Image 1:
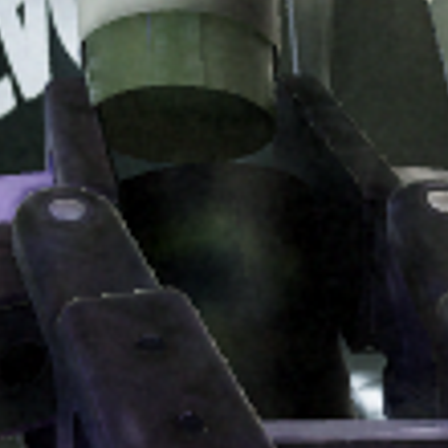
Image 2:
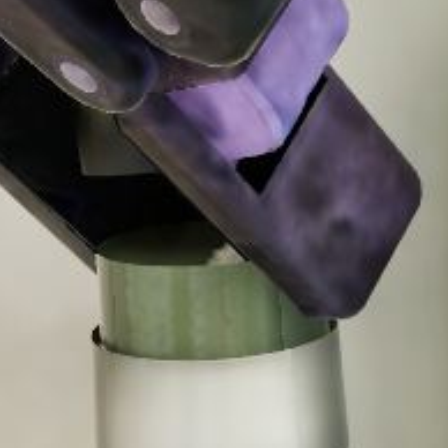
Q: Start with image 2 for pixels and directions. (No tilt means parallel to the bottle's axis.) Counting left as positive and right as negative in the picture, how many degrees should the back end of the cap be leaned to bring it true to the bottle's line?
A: -4°
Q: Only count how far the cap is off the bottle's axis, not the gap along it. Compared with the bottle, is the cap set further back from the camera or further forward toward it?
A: Further back
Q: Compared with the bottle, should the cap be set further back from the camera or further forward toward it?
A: Further forward
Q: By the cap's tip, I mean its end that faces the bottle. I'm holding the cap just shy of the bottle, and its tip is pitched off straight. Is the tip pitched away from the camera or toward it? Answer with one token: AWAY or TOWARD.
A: TOWARD
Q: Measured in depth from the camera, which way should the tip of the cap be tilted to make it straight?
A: Away from the camera
